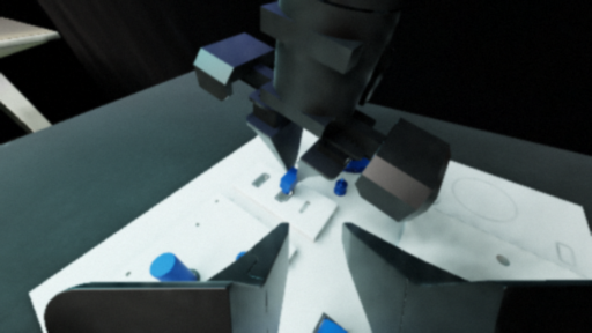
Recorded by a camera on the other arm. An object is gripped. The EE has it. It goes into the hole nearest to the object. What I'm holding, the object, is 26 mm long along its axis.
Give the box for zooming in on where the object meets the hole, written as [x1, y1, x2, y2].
[230, 130, 350, 250]
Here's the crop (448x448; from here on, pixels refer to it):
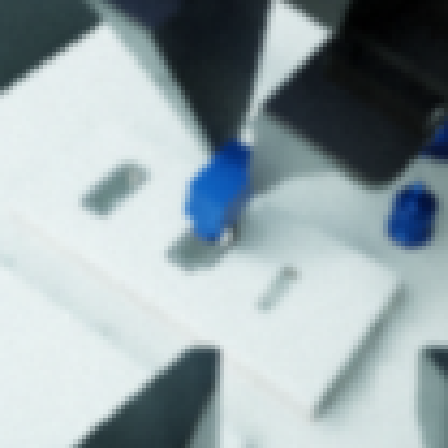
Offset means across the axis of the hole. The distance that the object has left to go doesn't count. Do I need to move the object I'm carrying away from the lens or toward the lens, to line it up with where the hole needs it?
I need to move it toward the lens.
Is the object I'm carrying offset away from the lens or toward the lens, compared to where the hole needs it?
It's offset away from the lens.
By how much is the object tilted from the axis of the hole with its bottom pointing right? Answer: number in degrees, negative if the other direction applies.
-7
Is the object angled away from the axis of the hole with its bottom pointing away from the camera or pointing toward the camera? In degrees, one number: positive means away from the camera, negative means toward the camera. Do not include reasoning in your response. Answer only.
9
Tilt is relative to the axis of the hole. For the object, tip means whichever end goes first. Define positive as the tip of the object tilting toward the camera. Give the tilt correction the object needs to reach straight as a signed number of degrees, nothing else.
9
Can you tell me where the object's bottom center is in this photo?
(219, 220)
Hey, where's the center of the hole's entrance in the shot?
(205, 241)
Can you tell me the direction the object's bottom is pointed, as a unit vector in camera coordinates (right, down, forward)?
[-0.12, 0.61, 0.79]
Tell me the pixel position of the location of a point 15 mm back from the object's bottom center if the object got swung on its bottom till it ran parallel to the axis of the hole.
(217, 187)
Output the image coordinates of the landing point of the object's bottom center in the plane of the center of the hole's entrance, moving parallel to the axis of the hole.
(219, 230)
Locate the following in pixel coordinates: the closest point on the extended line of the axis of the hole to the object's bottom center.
(205, 232)
